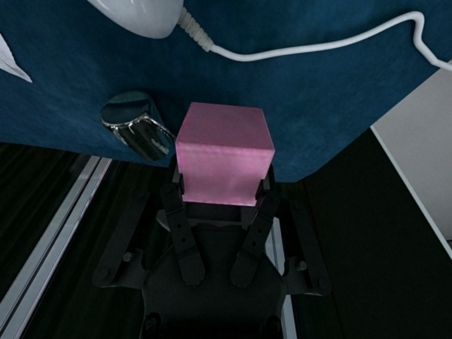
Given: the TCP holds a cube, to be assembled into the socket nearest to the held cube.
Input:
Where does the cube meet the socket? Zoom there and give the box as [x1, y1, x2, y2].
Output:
[150, 110, 300, 260]
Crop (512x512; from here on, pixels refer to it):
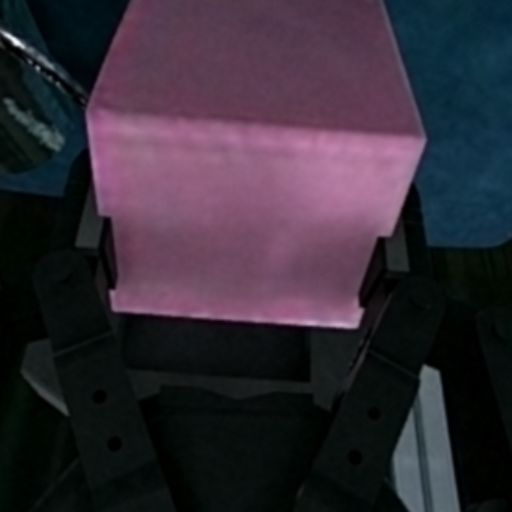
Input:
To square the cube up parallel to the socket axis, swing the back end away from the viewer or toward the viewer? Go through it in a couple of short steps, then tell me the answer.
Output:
If it were straight, the cube would be seen about 30° from end-on
It's seen about 43° from end-on
Its back end leans 43 - 30 = 13° away from the viewer, so its leading end points toward the viewer
=> Toward
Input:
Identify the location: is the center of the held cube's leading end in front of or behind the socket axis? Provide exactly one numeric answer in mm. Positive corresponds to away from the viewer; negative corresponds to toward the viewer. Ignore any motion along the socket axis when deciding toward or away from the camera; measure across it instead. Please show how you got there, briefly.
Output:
Leading end at (240, 233), socket at (219, 285)
Gap along the axis ≈ 40.4 mm
Pushed straight in, it lands at (233, 286)
Its miss has a component of 1.2 px away from the viewer
Scale that way ≈ 2.38 px/mm
Offset = 1.2 / 2.38 = 0.5 mm
=> 0.5
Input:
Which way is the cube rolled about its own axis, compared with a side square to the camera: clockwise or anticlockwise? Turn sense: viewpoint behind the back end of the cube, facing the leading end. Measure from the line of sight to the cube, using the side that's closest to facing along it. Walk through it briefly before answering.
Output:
Across its leading end, its midline runs from (132, 224) to (346, 241)
Square to the camera, that would run from (133, 221) to (346, 244)
So it's rolled about 3° anticlockwise
=> Anticlockwise
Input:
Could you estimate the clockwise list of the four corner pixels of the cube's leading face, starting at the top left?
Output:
(148, 157), (337, 173), (358, 329), (111, 313)
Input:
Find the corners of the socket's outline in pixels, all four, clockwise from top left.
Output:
(141, 202), (310, 217), (311, 383), (109, 368)
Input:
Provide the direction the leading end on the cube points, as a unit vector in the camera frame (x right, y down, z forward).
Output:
[-0.10, 0.72, 0.69]
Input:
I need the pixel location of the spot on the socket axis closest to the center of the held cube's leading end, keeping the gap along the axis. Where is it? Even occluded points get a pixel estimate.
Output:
(223, 232)
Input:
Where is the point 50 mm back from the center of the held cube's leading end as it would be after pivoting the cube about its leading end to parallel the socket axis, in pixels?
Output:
(253, 133)
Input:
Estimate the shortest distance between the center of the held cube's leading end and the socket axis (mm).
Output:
5.5 mm
